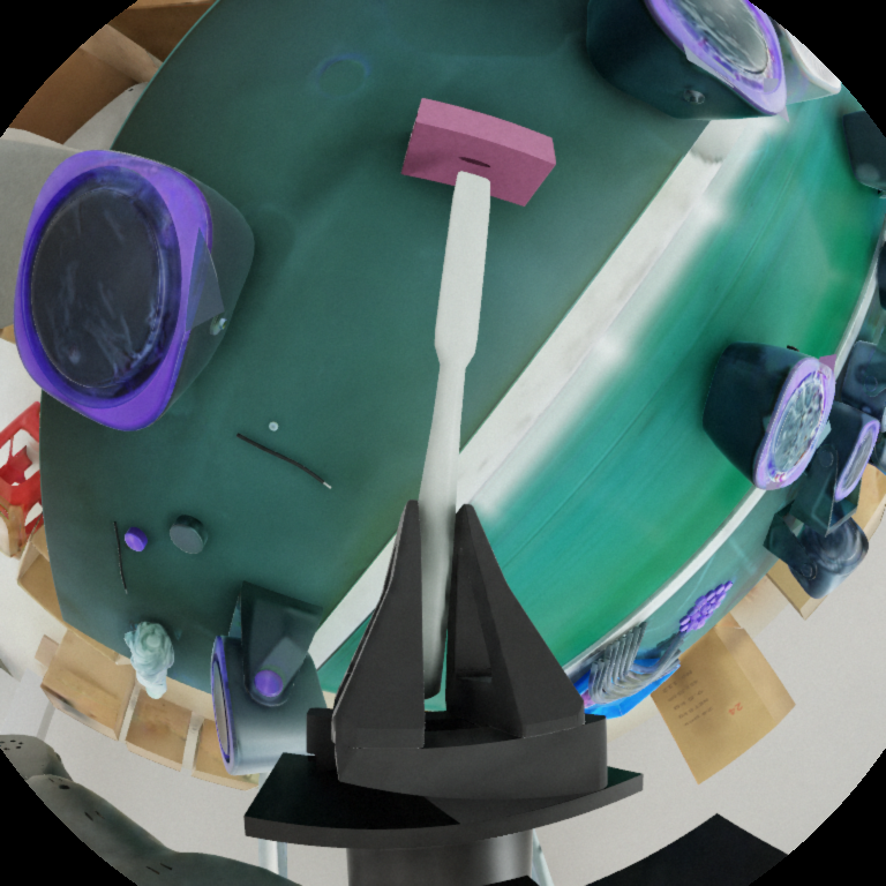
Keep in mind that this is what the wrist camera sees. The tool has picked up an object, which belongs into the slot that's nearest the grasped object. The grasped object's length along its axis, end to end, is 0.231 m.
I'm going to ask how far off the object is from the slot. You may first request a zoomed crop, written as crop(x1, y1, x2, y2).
crop(390, 80, 600, 290)
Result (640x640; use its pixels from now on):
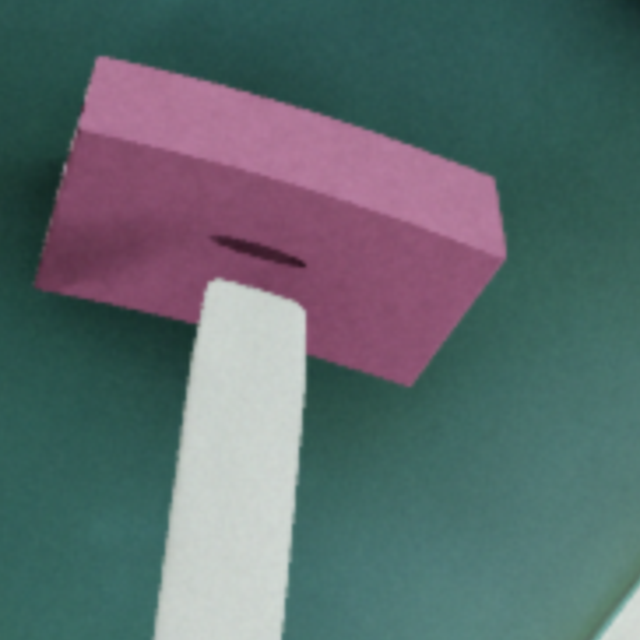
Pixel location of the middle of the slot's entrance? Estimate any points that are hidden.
[257, 250]
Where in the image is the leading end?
[257, 291]
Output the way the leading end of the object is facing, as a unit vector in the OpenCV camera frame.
[0.11, -0.99, 0.11]
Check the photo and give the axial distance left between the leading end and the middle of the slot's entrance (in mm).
24.0
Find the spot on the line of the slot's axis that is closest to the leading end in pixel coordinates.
[252, 333]
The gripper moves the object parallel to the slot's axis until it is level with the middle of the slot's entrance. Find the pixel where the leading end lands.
[262, 210]
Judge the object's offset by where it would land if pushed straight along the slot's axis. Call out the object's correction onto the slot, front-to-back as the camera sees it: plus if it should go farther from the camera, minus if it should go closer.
+10.0 mm
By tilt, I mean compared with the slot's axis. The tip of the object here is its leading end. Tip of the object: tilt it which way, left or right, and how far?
2° to the left
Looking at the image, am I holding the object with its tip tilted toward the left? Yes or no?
No
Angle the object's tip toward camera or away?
away
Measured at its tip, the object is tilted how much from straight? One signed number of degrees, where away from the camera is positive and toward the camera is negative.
-2°
